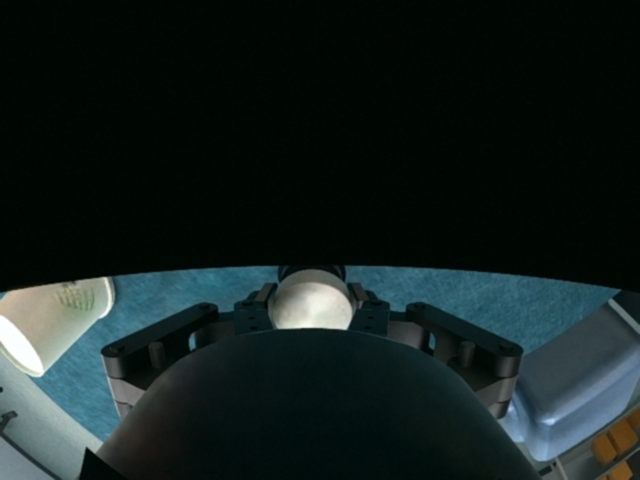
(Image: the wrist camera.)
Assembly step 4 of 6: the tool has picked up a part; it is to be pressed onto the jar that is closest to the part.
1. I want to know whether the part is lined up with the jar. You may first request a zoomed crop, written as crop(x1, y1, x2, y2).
crop(250, 260, 350, 360)
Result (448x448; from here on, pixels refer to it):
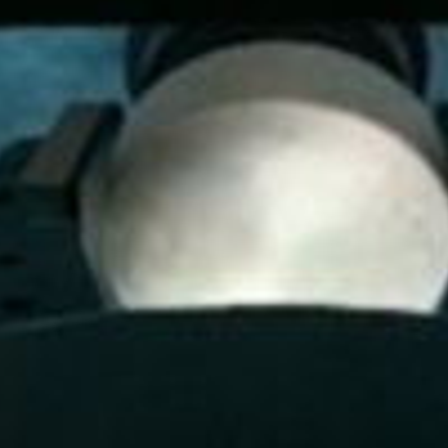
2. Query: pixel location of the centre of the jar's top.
[275, 128]
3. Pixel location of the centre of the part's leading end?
[279, 184]
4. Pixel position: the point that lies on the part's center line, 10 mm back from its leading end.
[279, 237]
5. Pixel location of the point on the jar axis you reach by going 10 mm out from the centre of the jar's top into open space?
[274, 175]
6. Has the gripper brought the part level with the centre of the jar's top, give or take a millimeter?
No
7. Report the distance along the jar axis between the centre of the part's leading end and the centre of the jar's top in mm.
8.8 mm
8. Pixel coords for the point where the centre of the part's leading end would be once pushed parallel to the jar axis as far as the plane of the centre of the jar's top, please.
[280, 141]
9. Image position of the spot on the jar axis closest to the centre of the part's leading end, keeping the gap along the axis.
[274, 170]
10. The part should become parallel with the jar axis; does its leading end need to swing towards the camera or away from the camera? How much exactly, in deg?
Away, 1°
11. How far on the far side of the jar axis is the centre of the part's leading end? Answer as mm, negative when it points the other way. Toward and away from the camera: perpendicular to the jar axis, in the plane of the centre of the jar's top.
2.0
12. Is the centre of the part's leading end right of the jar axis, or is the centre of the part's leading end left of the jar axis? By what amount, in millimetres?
Right, 0.6 mm
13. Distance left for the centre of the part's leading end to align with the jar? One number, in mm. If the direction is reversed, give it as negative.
0.6
